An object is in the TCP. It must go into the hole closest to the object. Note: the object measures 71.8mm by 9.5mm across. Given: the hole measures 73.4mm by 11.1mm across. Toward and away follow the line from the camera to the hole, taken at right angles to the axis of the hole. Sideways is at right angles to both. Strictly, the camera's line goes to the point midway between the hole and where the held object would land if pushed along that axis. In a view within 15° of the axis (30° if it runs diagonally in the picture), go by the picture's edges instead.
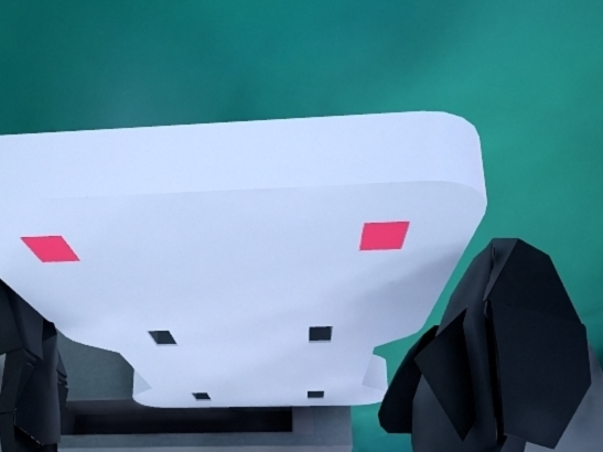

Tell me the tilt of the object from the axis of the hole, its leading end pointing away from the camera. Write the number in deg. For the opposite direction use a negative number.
+6
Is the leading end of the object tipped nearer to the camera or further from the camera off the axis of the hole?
further
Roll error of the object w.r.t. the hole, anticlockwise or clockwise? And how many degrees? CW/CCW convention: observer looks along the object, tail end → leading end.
0°
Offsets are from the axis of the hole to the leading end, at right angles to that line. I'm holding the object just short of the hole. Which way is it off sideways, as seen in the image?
Right.
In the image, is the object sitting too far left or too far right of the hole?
Right
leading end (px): (261, 391)
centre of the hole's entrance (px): (171, 415)
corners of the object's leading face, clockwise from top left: (157, 377), (368, 373), (369, 405), (155, 407)
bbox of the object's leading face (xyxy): [155, 373, 369, 407]
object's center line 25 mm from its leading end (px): (255, 369)
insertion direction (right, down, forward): [0.12, 0.39, 0.91]
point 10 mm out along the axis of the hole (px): (164, 405)
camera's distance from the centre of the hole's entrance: 20.3 cm
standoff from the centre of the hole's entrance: 2.4 mm
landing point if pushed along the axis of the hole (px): (261, 393)
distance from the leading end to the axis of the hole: 28.3 mm
